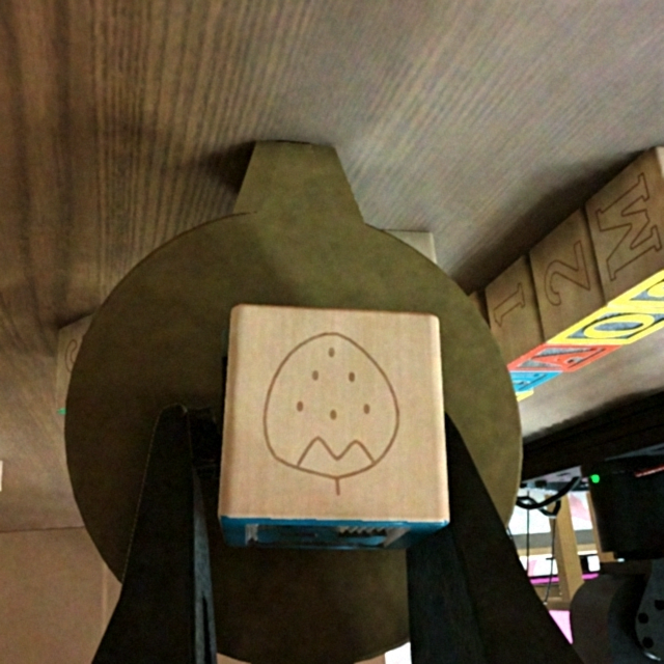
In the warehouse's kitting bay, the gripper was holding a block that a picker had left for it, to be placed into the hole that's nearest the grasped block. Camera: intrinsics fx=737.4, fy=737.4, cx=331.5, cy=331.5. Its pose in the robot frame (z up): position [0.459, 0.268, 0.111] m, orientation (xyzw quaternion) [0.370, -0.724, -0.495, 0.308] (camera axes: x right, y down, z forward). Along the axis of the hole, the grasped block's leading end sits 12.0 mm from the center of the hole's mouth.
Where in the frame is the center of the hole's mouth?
(311, 414)

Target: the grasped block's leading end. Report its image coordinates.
(317, 458)

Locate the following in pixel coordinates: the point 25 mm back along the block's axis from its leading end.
(333, 417)

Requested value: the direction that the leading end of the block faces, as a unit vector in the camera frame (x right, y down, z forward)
[-0.11, 0.39, 0.92]

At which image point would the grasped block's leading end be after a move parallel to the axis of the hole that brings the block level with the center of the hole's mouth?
(302, 469)

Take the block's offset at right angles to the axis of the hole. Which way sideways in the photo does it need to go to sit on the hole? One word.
right

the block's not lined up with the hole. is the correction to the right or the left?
to the right

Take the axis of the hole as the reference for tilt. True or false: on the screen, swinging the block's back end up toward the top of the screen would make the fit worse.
True

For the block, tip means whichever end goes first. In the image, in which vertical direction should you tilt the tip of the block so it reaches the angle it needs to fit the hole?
Up

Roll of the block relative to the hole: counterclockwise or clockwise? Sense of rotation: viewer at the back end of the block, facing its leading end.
clockwise

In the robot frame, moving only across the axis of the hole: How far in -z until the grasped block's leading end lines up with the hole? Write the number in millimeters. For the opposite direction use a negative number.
+10.5

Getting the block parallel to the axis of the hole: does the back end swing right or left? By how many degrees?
right, 8.4°

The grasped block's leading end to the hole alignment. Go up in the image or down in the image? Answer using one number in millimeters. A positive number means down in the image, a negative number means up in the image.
-10.7

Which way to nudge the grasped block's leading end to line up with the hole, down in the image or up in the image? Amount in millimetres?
up, 10.7 mm

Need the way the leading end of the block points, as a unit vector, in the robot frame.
[-0.78, 0.63, 0.06]

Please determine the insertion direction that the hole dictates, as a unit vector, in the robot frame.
[-0.68, 0.73, 0.00]
